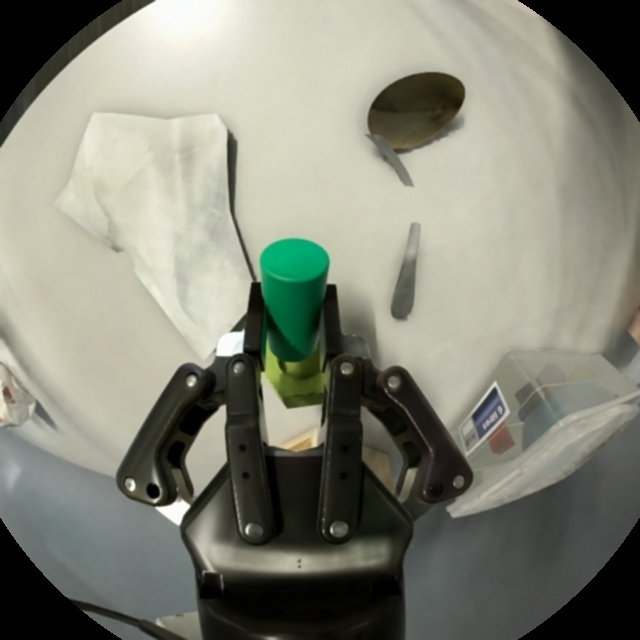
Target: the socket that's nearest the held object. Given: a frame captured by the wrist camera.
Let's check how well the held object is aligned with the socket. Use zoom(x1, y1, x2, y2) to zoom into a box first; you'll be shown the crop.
zoom(170, 190, 400, 420)
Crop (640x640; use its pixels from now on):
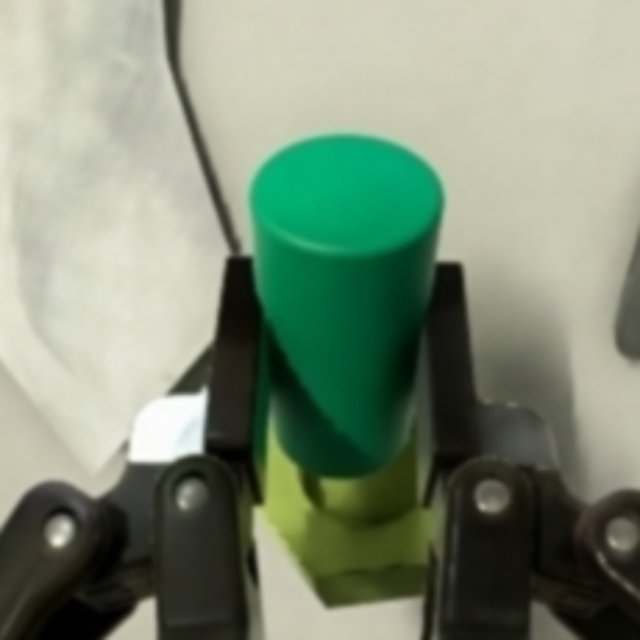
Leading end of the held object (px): (341, 422)
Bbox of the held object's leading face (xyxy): [272, 367, 409, 483]
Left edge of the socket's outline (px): (296, 472)
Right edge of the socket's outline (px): (435, 449)
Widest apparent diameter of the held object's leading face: 137 px
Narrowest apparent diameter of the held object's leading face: 115 px
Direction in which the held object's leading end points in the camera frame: [-0.09, 0.62, 0.78]
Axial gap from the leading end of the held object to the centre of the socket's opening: 22.1 mm
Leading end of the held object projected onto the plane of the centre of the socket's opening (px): (349, 467)

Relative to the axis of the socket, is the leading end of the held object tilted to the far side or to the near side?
Near side

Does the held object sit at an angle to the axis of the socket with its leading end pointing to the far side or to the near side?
Near side

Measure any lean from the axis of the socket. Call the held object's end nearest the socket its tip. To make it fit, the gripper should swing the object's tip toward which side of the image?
Right

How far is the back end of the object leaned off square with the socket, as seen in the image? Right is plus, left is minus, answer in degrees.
6.2°
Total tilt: 7.2°
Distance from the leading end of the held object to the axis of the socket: 4.2 mm
